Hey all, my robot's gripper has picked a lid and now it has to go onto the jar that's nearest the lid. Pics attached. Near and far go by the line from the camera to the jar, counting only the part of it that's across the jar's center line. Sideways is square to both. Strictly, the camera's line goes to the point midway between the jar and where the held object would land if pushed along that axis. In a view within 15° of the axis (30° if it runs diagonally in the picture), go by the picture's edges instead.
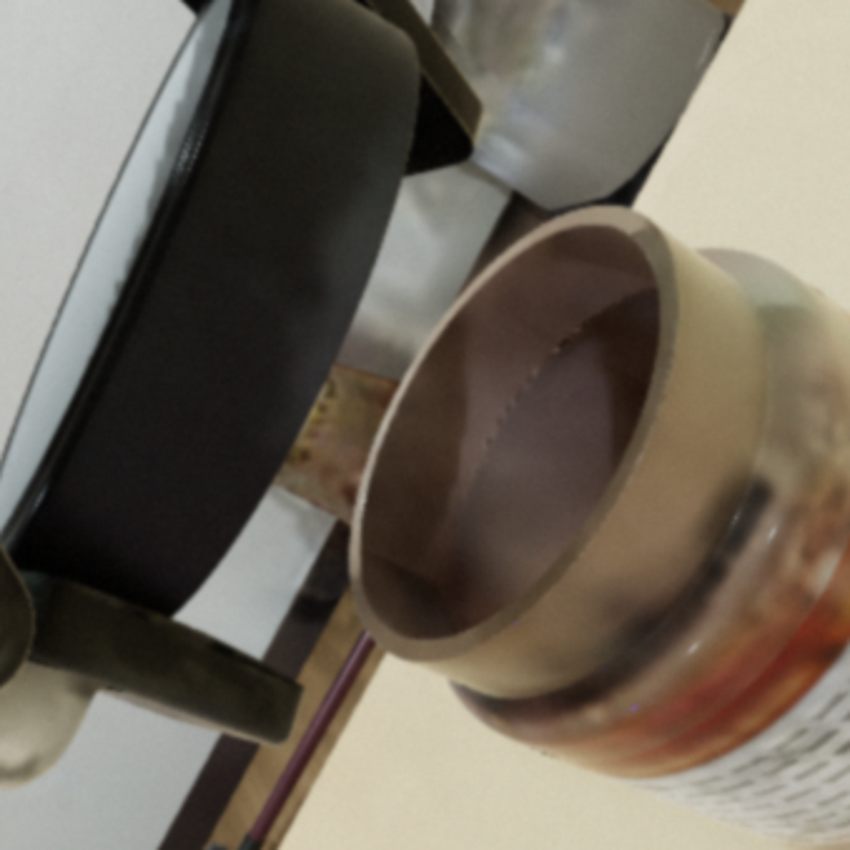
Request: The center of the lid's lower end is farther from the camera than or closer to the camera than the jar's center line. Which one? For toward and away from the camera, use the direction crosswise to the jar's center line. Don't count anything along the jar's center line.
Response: Closer

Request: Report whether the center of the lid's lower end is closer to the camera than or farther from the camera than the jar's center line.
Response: Closer

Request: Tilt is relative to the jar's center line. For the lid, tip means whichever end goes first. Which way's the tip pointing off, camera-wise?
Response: Toward the camera.

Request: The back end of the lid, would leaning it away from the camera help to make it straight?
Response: No

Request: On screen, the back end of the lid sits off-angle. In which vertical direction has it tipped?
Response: Down

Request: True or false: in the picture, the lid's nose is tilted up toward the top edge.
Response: True
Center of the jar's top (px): (486, 429)
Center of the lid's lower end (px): (240, 340)
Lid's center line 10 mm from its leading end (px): (162, 302)
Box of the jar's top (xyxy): [348, 202, 677, 660]
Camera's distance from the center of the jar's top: 14.4 cm
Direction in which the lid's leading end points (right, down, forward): [0.86, 0.36, 0.37]
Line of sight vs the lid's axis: 78°
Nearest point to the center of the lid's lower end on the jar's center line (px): (249, 300)
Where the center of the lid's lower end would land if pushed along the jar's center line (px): (485, 468)
